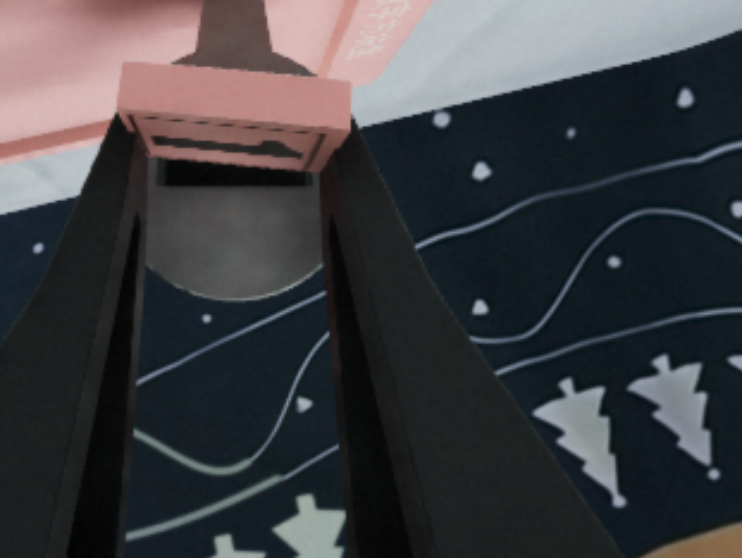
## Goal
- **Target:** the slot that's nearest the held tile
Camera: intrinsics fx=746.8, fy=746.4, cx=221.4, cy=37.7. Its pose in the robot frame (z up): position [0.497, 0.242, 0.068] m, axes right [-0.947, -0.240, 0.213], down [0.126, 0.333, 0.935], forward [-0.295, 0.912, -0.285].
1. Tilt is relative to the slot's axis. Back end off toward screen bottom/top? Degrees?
Toward screen top, 4°

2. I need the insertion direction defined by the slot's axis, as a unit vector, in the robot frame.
[-0.27, 0.96, 0.00]

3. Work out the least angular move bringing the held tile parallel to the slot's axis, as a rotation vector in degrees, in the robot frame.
[-3, -1, 2]

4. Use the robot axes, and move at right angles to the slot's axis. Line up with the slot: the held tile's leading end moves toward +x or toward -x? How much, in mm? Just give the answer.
0 mm

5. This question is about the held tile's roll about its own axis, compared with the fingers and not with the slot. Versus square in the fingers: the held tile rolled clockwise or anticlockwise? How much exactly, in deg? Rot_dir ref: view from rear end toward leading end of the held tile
6 degrees clockwise

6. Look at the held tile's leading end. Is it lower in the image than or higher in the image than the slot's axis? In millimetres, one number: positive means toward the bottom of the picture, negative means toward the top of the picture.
0

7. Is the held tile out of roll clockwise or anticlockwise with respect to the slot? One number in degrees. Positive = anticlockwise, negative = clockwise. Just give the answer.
-5

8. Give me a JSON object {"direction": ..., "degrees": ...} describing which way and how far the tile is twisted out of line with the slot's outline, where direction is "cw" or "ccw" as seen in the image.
{"direction": "cw", "degrees": 5}

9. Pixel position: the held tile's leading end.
[233, 144]

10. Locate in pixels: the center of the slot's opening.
[234, 166]

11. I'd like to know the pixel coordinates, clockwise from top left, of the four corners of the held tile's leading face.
[146, 116], [325, 133], [323, 173], [140, 156]

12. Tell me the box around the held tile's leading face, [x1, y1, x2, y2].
[140, 116, 325, 173]

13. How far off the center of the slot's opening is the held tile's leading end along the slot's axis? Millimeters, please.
Hard to tell when looking along the axis: roughly 21 to 37 mm. A side view would settle it.

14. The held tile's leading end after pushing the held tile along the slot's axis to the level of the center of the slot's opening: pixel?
[235, 165]
